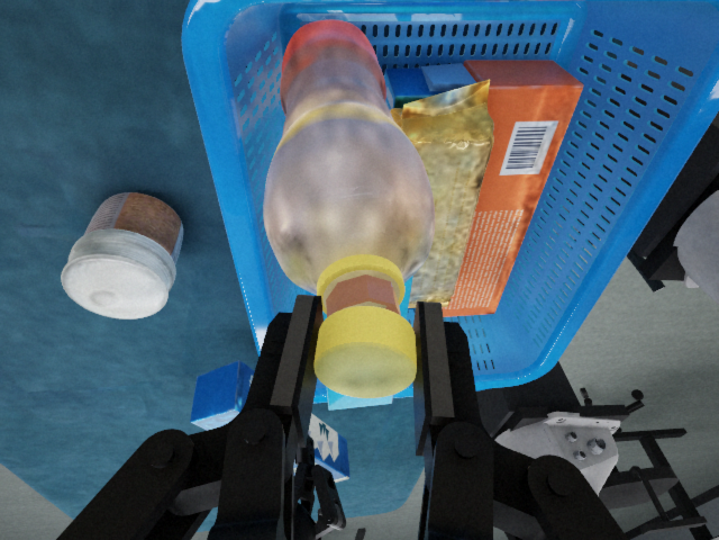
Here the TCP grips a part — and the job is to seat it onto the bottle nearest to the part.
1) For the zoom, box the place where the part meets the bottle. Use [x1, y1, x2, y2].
[260, 260, 430, 430]
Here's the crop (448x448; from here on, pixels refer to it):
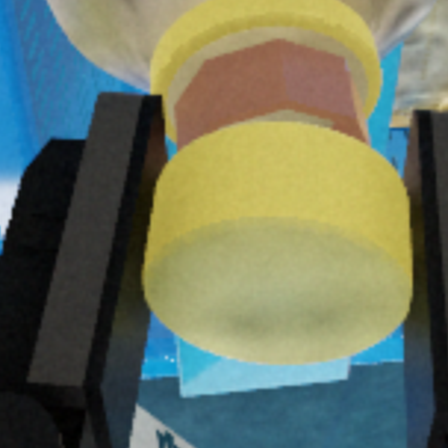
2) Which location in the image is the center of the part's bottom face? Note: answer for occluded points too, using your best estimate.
[281, 198]
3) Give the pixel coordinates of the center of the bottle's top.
[277, 166]
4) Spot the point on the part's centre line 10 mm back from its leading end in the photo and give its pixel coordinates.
[278, 272]
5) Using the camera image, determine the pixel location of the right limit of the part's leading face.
[408, 195]
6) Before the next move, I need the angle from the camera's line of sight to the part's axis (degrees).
54
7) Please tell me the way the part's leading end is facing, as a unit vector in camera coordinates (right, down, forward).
[0.05, -0.70, 0.71]
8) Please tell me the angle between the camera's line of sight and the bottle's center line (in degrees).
53
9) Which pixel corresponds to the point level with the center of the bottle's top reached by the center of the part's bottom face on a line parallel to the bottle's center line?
[275, 154]
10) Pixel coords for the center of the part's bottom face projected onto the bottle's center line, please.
[283, 209]
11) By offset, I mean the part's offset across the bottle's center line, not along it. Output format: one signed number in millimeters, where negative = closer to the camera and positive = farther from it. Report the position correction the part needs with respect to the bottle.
2.4
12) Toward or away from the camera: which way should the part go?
Away from the camera
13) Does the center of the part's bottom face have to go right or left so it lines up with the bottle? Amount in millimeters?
0.0 mm
